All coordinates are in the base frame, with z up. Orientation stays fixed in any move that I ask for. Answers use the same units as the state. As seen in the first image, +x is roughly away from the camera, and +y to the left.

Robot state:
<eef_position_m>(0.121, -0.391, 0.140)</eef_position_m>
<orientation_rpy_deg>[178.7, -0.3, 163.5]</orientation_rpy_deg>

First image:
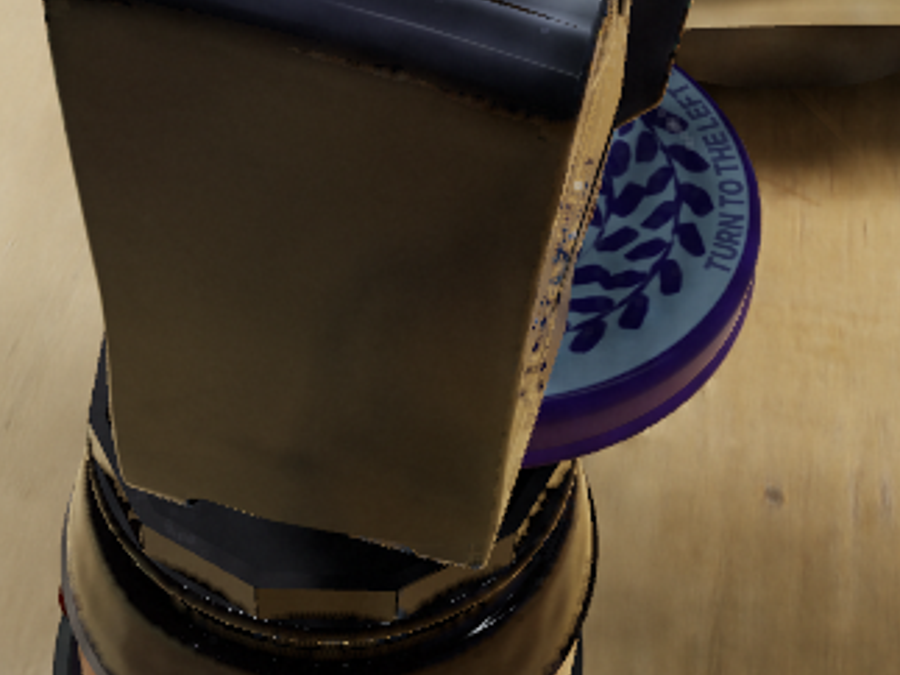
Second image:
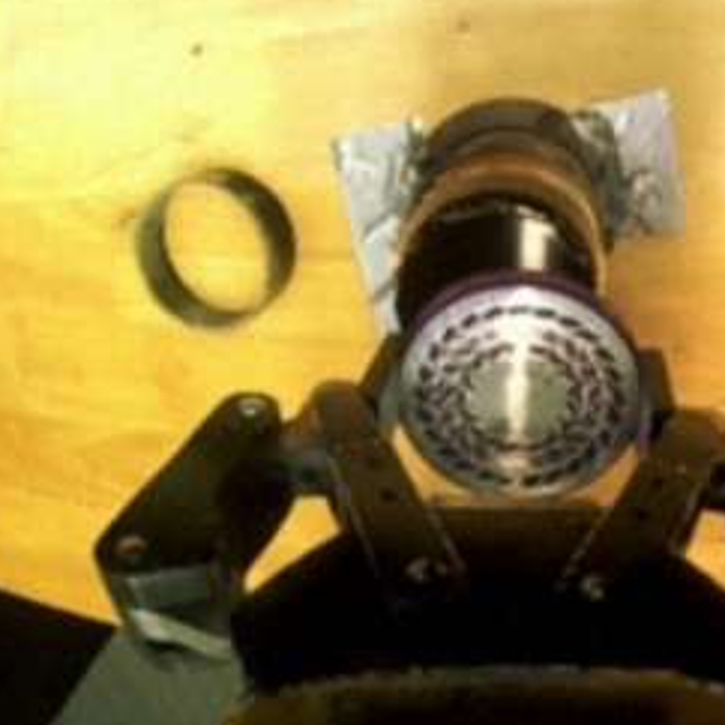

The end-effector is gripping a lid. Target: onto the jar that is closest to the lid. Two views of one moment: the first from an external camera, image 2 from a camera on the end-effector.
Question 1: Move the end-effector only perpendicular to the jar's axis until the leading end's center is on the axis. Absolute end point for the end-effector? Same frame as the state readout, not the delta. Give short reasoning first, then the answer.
Now at (0.121, -0.391, 0.140)
Move by (-0.005, 0.015, 0.000)
x: 0.121 - 0.005 = 0.116
y: -0.391 + 0.015 = -0.376
z: 0.140 + 0.000 = 0.140
Answer: (0.116, -0.376, 0.140)
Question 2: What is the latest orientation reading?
[178.7, -0.3, 163.5]
